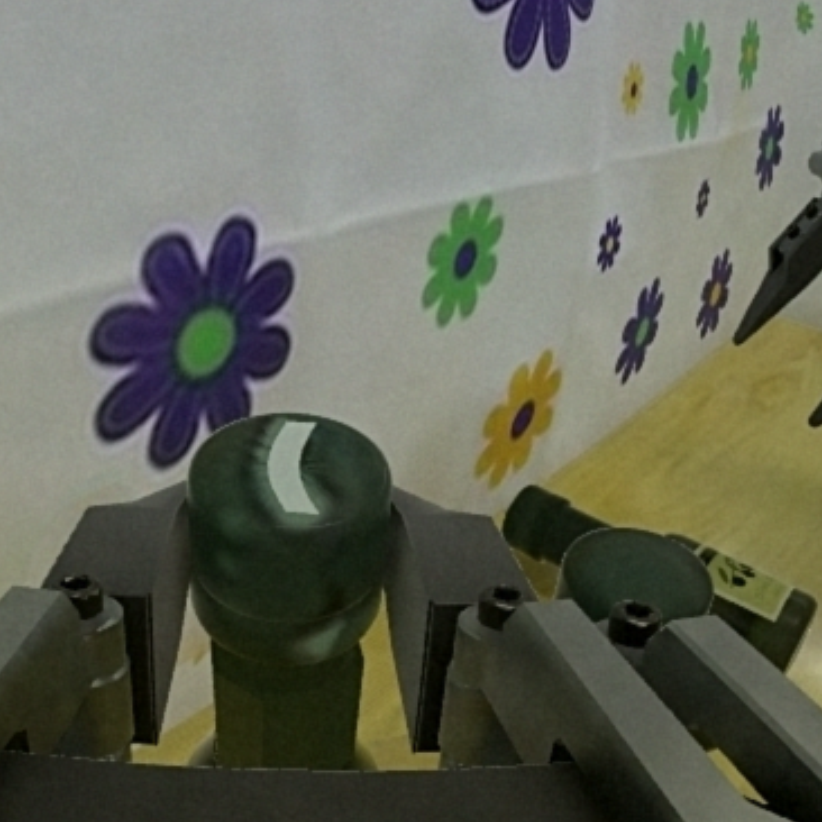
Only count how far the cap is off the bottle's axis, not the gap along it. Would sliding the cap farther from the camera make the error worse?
Yes

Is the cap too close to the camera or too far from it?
Too far

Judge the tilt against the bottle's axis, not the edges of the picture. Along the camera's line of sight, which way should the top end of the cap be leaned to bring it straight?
Away from the camera

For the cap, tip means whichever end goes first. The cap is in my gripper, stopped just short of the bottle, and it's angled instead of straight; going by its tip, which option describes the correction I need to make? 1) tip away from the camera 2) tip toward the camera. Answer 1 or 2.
2
